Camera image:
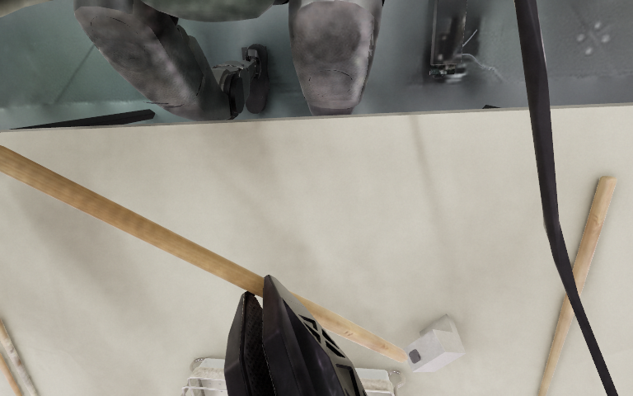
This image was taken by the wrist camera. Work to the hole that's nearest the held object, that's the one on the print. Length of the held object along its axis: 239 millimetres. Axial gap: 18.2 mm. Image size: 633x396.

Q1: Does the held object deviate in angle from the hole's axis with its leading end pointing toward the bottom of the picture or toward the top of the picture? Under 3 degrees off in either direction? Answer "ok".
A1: down

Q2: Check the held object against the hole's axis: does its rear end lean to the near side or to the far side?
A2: near side

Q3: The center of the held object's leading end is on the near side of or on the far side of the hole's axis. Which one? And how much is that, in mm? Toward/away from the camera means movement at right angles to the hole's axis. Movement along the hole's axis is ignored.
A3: 1 mm to the near side

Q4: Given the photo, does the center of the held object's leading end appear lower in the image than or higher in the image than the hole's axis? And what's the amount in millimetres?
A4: 1 mm lower

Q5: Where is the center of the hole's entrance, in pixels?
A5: (414, 356)

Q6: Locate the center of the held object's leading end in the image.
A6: (402, 356)

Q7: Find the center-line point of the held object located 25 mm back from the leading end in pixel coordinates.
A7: (389, 350)

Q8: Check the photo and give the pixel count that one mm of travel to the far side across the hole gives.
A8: 1.2

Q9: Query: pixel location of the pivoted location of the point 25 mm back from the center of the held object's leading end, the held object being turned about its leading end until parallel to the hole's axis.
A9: (382, 355)

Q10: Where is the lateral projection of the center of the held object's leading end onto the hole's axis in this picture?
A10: (401, 355)

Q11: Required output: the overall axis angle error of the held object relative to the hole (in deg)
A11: 14
